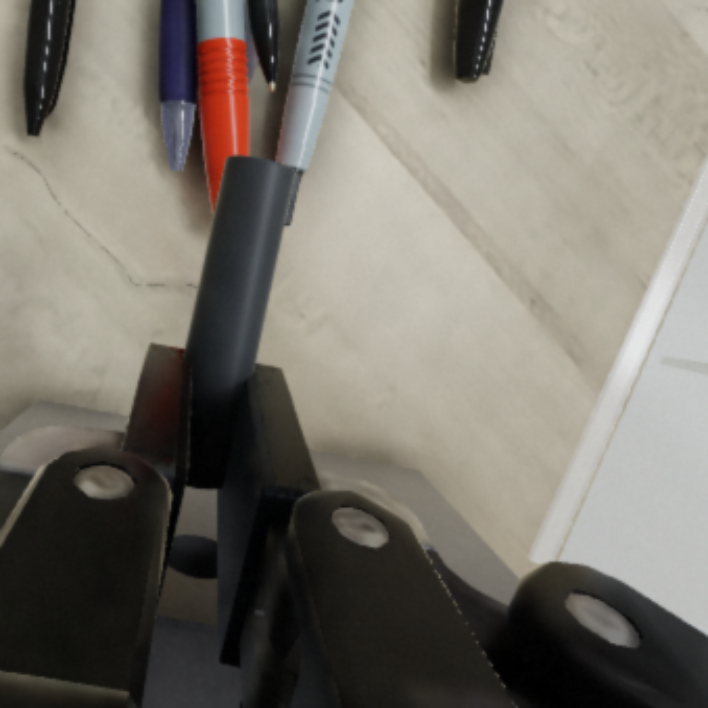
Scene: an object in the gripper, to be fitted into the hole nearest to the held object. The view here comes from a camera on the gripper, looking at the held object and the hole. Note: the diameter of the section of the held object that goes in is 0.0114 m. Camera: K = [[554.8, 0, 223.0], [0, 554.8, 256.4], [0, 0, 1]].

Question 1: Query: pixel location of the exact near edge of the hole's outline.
(194, 577)
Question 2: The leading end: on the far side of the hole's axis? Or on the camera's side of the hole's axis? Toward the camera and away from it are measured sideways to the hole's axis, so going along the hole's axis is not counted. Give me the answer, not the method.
Camera's side
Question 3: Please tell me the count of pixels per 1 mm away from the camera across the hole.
3.3
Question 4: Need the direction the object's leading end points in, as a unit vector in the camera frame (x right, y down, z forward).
[-0.21, 0.98, 0.00]
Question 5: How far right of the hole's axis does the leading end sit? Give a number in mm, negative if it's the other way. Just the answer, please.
-2.9
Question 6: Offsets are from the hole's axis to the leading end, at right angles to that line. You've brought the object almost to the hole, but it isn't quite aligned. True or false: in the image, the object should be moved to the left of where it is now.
False
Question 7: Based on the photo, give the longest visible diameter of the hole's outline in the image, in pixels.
77 px
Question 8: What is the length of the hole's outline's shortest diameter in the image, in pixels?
42 px
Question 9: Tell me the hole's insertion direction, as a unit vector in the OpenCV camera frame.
[-0.19, 0.98, 0.01]
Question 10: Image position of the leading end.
(195, 474)
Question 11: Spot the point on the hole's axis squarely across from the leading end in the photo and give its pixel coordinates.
(214, 465)
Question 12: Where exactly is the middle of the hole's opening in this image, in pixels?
(197, 555)
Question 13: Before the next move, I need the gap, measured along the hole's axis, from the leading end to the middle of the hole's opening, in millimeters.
15.3 mm
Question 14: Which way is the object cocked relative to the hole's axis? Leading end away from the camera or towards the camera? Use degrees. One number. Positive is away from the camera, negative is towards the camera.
-0.5
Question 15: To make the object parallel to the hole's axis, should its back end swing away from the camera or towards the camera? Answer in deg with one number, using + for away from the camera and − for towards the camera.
-0.5
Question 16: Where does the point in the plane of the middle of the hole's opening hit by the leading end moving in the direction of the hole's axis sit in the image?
(177, 569)
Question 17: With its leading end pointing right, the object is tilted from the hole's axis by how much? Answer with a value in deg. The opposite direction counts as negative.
-1.3
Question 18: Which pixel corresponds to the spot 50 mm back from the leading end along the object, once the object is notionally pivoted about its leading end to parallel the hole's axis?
(254, 160)
